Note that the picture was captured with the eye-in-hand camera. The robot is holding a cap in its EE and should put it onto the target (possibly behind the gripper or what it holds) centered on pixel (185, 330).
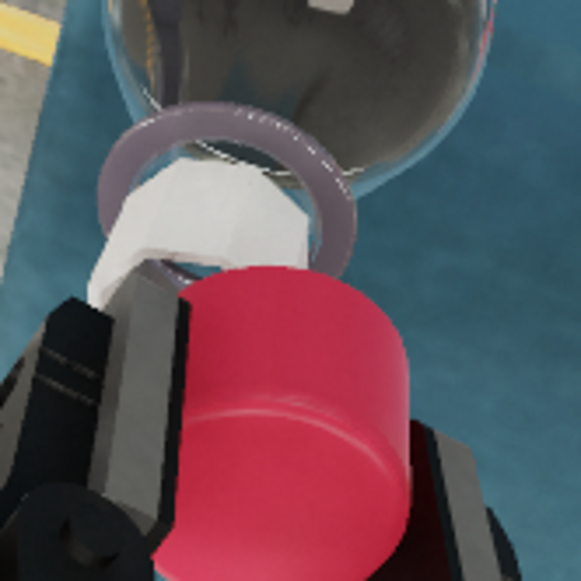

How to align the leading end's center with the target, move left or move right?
Left
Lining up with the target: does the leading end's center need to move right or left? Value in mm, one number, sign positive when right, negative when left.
-11.1
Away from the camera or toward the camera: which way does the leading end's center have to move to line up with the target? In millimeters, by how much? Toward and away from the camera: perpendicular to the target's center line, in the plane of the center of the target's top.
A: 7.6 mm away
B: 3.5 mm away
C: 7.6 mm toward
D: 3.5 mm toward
B
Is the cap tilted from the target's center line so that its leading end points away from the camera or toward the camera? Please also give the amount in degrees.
Away, 2°
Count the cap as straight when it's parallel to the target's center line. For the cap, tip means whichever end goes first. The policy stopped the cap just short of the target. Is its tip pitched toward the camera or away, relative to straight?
Its tip is pitched away from the camera.
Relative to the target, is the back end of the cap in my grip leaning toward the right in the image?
Yes
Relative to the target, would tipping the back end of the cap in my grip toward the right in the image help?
No
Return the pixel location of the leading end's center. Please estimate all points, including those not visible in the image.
(273,372)
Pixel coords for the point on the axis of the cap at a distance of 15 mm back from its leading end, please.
(264,473)
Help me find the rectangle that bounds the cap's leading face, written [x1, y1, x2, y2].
[140, 265, 408, 470]
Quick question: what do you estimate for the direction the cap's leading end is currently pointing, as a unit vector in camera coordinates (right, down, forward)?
[0.03, -0.47, 0.88]
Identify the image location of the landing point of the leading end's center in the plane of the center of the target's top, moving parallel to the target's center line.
(283,336)
